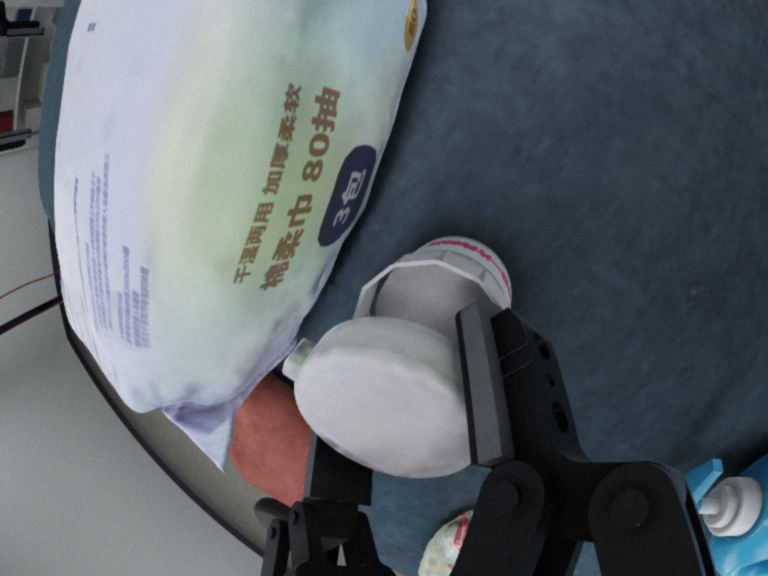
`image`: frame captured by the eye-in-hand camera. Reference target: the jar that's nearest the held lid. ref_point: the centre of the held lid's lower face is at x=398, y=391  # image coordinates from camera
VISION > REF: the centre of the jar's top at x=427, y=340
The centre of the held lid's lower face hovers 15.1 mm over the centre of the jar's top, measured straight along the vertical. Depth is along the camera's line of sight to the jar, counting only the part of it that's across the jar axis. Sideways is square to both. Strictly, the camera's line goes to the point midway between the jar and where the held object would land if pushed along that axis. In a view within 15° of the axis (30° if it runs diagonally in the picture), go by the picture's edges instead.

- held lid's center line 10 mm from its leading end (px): x=386, y=418
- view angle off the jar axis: 32.8°
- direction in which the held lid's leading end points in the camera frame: [0.32, -0.50, 0.80]
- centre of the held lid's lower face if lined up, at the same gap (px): x=412, y=366
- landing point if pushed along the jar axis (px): x=414, y=363
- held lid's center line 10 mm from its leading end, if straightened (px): x=384, y=413
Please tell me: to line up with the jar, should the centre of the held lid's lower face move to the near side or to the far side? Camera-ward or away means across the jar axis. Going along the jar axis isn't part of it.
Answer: near side
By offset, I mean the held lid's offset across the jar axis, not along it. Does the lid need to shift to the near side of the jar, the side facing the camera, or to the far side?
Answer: near
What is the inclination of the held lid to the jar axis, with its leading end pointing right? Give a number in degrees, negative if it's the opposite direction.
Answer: -6.7
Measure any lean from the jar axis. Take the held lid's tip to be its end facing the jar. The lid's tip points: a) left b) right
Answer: a
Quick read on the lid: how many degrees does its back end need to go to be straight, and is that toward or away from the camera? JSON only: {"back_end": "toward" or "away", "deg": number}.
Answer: {"back_end": "toward", "deg": 8.3}
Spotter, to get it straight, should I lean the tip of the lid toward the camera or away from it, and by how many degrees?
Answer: Away from the camera, 8.3°
